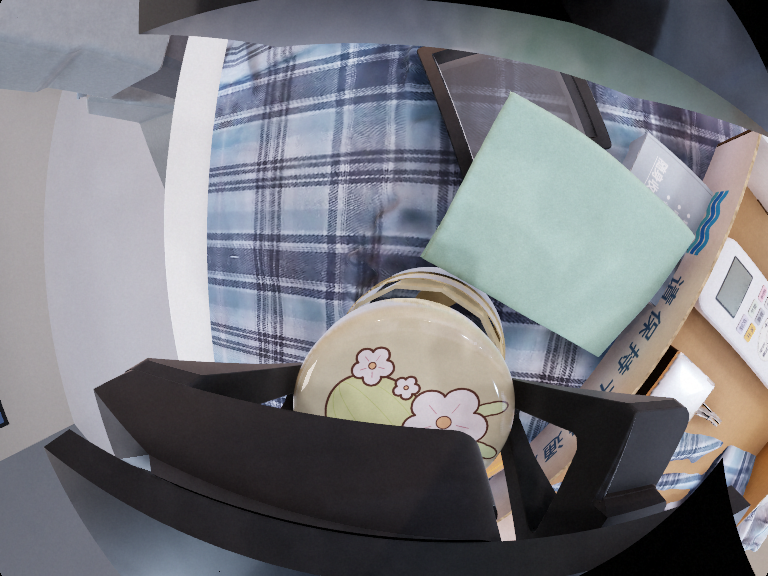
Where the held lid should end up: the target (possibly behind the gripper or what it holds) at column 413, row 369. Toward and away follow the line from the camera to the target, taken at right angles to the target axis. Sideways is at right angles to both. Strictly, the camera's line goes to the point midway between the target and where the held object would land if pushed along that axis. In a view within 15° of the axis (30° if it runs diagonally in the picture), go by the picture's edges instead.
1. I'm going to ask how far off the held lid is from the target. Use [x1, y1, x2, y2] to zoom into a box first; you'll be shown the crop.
[280, 296, 560, 576]
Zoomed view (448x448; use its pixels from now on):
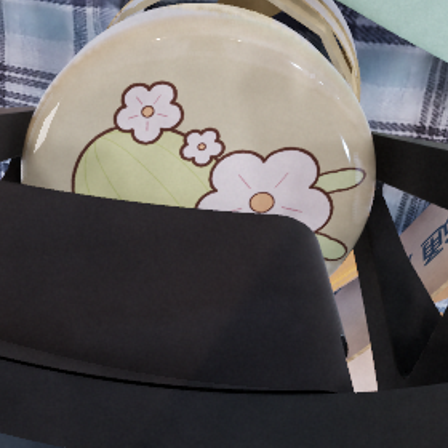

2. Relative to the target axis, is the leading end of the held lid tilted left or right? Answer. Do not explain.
left

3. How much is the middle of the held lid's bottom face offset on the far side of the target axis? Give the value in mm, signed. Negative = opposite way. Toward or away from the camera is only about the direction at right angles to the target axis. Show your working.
Leading end at [198, 164], target at [214, 118]
Gap along the axis ≈ 13.0 mm
Pushed straight on, it lands at [210, 139]
Its miss has a component of 21.2 px to the far side
Scale that way ≈ 3.54 px/mm
Offset = 21.2 / 3.54 = 6.0 mm
Answer: 6.0

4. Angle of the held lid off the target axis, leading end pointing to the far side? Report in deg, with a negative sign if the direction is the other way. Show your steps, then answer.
Leading end at [198, 164]
20 mm back along its center line: [198, 207]
If it were straight, that would be at [174, 211]
The difference has a component of 11.7 px to the near side
At about 4.03 px/mm, that's 11.7 / 4.03 = 2.9 mm
Its back end leans asin(2.9 / 20) = 8° that way, so its leading end points to the far side
Answer: 8
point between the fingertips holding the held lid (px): [198, 146]
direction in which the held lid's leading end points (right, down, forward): [0.06, -0.11, 0.99]
